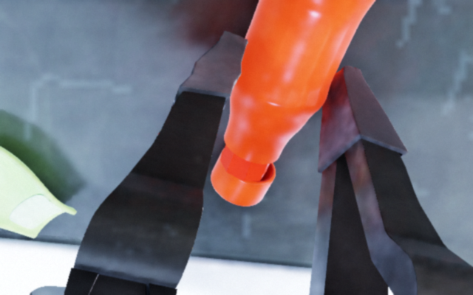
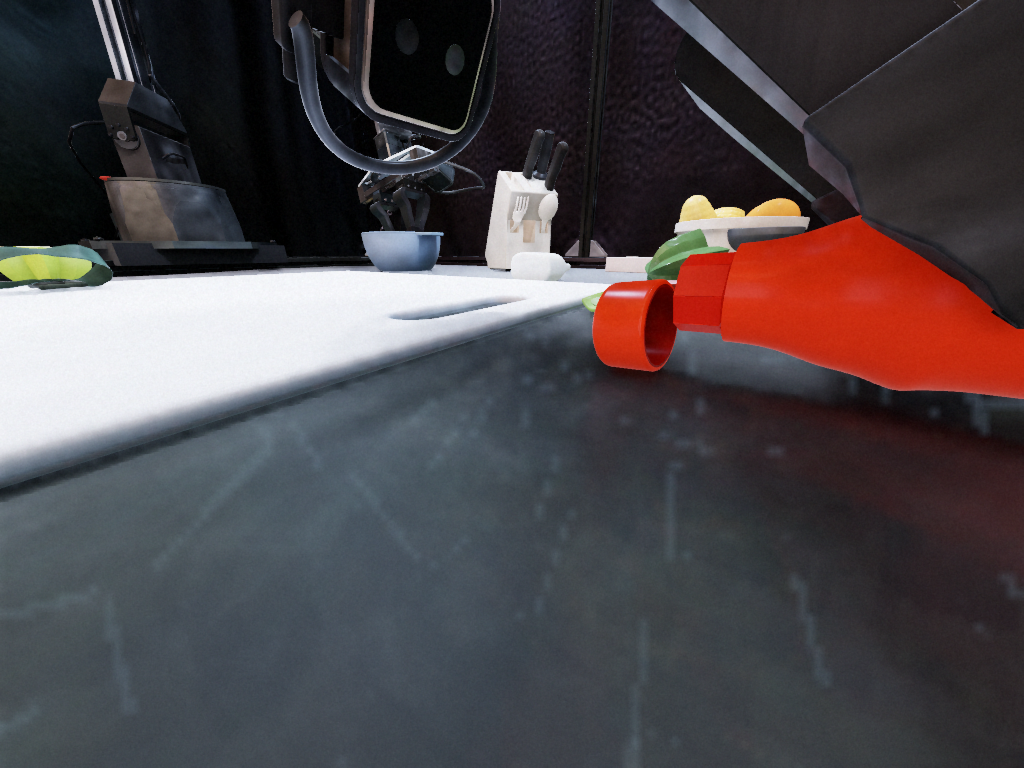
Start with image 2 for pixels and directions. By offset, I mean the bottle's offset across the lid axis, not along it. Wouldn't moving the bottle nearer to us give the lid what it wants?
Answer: Yes
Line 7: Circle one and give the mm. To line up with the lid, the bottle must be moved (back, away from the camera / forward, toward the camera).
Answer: Forward, toward the camera, 3.0 mm
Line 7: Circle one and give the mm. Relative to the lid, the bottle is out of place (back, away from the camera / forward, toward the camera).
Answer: Back, away from the camera, 3.0 mm
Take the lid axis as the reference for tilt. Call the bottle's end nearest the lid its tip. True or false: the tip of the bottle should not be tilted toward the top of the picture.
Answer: True
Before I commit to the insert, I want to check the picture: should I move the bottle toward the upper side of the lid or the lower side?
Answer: Move it toward the lower side in the picture.
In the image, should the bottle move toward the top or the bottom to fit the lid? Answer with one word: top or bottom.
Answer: bottom
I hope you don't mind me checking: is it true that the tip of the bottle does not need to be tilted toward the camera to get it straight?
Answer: Yes
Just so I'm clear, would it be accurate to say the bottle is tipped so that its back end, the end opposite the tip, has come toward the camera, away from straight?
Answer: No
